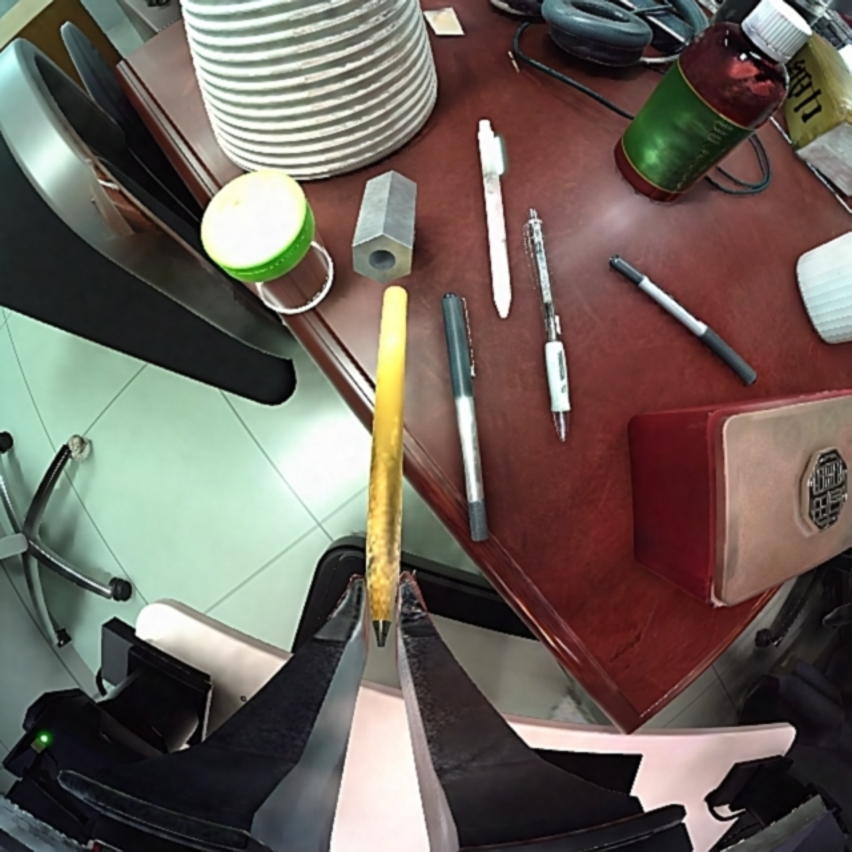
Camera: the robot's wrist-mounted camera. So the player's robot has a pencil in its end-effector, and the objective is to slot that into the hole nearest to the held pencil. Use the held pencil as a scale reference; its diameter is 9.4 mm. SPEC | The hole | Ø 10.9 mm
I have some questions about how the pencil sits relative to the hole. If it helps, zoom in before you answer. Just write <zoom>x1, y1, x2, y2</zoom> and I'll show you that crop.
<zoom>320, 230, 480, 390</zoom>
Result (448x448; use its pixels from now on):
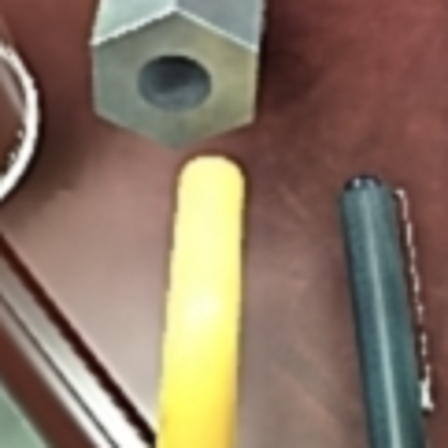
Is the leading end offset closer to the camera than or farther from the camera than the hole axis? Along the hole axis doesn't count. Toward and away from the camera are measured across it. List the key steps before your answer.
Leading end at (211, 182), hole at (174, 83)
Gap along the axis ≈ 5.5 mm
Pushed straight in, it lands at (213, 157)
Its miss has a component of 69.3 px farther from the camera
Scale that way ≈ 4.92 px/mm
Offset = 69.3 / 4.92 = 14.1 mm
Answer: farther
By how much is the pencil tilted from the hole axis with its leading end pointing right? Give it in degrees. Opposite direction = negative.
0
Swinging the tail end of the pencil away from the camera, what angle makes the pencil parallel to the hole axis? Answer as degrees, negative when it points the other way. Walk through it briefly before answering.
If it were straight, the pencil would be seen about 45° from end-on
It's seen about 37° from end-on
Its tail end leans 45 - 37 = 8° closer to the camera, so its leading end points farther from the camera
Answer: 8
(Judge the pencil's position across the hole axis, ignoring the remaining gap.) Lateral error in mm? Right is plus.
7.0 mm
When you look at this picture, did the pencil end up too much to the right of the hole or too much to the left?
right
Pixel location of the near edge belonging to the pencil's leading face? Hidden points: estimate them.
(214, 157)
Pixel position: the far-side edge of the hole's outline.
(171, 111)
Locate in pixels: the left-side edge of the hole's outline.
(136, 80)
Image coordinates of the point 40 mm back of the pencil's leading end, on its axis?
(200, 372)
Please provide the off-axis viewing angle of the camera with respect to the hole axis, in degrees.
41°
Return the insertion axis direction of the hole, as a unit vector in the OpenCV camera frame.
[0.02, -0.89, 0.46]
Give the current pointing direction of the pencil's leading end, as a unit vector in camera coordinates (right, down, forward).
[-0.01, -0.81, 0.58]
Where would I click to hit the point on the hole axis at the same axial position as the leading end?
(170, 108)
